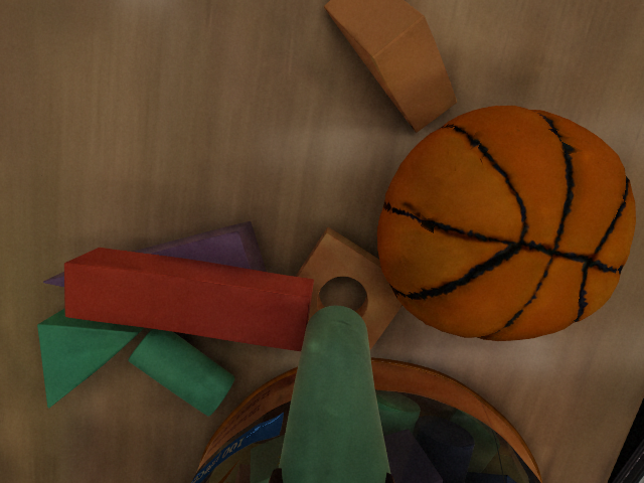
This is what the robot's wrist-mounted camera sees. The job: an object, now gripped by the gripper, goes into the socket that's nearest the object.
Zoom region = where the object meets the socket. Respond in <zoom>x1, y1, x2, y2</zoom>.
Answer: <zoom>210, 183, 510, 483</zoom>
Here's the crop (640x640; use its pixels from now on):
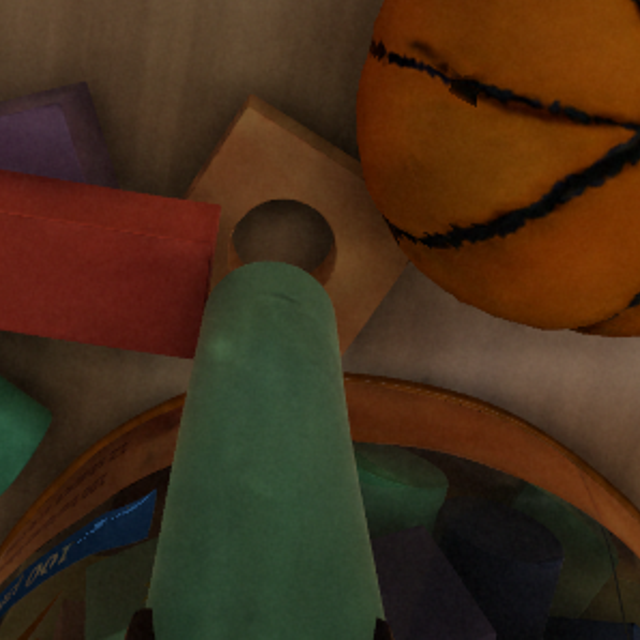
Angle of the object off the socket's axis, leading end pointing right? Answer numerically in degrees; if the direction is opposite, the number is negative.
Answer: -1
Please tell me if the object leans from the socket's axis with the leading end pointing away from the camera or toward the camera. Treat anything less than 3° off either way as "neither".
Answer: neither
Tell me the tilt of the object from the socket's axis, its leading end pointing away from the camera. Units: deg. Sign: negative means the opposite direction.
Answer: 1
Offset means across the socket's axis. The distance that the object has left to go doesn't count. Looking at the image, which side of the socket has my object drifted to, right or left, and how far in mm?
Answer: Left, 2.7 mm
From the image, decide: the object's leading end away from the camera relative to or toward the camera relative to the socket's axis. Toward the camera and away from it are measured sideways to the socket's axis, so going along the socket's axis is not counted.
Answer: Toward
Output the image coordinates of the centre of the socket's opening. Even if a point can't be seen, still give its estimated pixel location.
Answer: (281, 252)
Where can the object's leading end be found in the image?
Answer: (269, 321)
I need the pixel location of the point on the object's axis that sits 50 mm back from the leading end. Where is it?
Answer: (267, 420)
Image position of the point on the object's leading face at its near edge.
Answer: (271, 259)
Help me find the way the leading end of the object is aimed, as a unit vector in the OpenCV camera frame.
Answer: [0.04, -0.22, 0.97]
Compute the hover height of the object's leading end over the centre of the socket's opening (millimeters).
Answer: 56.1 mm
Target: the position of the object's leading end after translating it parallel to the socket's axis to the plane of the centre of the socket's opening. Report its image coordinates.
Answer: (273, 246)
